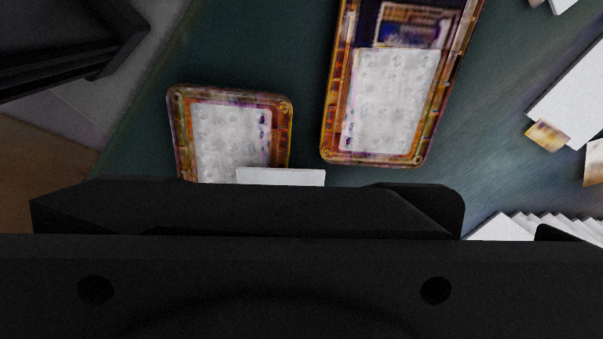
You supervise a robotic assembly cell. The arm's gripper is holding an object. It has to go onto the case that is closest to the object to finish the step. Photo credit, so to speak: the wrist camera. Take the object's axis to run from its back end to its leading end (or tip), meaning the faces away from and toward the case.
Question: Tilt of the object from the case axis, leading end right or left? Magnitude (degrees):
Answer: 1° left
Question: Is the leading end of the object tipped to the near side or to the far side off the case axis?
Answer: Near side
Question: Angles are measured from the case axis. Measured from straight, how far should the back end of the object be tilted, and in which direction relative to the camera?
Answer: 2°, toward the camera
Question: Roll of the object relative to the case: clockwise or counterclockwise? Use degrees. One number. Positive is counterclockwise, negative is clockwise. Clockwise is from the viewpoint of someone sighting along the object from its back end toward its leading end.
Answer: 2
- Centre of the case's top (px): [233, 205]
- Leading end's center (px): [279, 214]
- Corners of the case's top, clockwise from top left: [159, 82], [294, 94], [279, 281], [192, 278]
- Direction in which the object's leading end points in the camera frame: [-0.04, -0.55, 0.84]
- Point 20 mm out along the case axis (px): [225, 231]
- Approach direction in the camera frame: [-0.04, -0.51, 0.86]
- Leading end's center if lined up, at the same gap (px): [230, 213]
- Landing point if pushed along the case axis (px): [280, 206]
